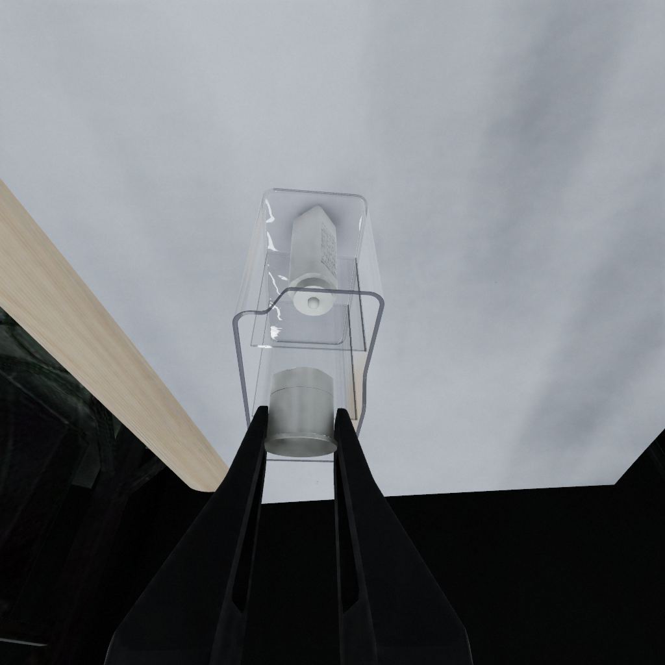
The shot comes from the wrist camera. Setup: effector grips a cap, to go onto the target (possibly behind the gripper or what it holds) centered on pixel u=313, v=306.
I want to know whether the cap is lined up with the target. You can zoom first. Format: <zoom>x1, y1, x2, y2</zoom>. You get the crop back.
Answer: <zoom>160, 270, 410, 520</zoom>
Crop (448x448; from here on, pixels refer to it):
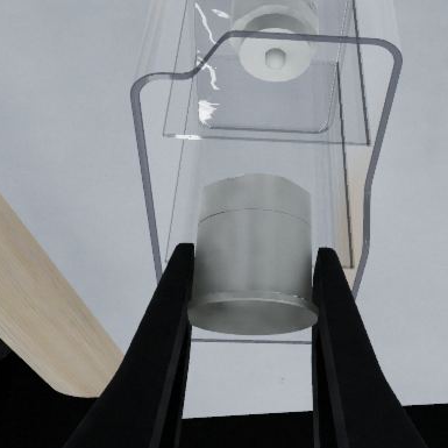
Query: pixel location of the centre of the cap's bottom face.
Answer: (256, 197)
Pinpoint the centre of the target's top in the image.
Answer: (274, 65)
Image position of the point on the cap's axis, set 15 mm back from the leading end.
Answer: (253, 264)
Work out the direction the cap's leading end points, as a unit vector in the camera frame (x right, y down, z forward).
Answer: [0.00, -0.85, 0.52]
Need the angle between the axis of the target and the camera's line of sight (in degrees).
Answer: 43
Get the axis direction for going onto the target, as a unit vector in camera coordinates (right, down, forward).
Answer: [-0.01, -0.73, 0.68]
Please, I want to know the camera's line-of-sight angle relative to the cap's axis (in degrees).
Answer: 66
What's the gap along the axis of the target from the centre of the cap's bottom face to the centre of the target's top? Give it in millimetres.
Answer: 42.3 mm
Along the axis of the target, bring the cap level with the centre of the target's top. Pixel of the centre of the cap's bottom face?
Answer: (262, 65)
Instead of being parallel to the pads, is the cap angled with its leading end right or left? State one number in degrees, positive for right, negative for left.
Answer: 0
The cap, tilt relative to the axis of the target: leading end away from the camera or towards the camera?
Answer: towards
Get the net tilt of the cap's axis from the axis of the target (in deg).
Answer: 12
